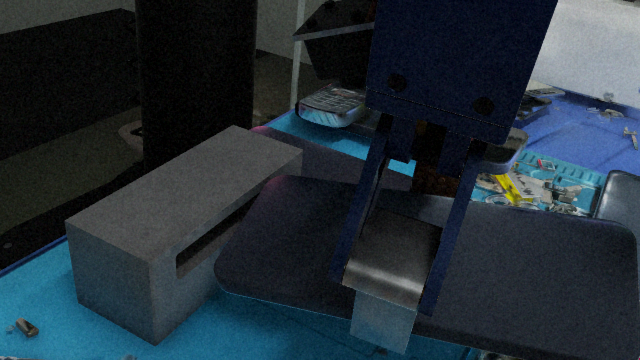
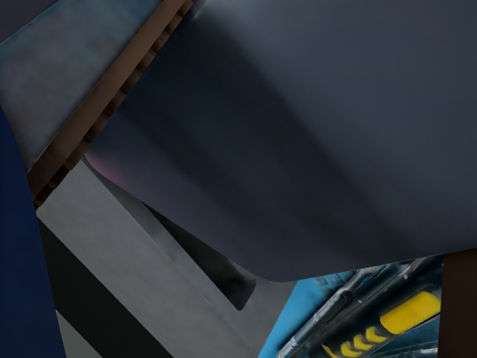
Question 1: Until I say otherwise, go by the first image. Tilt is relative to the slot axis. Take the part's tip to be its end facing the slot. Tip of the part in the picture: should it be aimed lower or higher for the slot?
higher

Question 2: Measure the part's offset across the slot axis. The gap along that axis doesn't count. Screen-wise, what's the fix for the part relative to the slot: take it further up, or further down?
Take it further down on the screen.

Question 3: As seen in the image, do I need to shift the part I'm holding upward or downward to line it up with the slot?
downward

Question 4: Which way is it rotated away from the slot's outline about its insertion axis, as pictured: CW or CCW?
CCW

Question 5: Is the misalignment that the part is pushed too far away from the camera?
No

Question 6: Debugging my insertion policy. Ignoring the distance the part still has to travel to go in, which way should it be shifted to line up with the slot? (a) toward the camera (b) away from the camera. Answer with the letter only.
b
